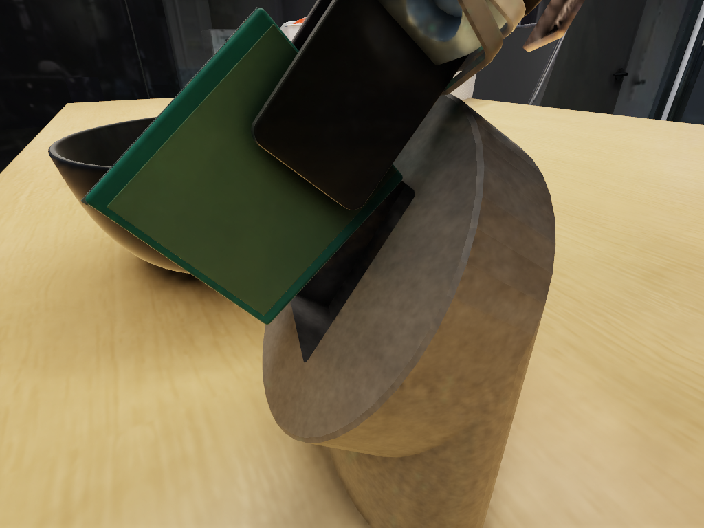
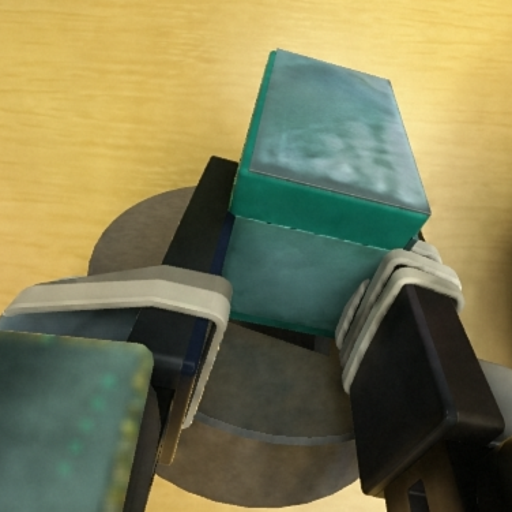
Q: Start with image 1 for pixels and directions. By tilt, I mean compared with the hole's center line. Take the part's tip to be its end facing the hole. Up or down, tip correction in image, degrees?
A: Up 16°

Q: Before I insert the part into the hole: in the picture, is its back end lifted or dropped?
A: Lifted

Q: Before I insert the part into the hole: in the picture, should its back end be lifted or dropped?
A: Dropped

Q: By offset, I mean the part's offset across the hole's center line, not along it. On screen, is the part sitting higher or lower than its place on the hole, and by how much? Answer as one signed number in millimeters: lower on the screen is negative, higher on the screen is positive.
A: +1.8 mm

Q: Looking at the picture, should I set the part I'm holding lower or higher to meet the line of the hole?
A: lower

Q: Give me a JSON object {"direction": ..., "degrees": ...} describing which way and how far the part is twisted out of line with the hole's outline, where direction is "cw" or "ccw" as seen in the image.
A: {"direction": "ccw", "degrees": 9}

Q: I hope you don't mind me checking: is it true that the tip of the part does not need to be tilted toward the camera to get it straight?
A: No

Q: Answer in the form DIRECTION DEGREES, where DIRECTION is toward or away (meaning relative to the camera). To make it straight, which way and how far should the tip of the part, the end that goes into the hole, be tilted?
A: toward 3

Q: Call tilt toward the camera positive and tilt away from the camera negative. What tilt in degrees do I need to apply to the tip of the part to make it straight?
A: +3°
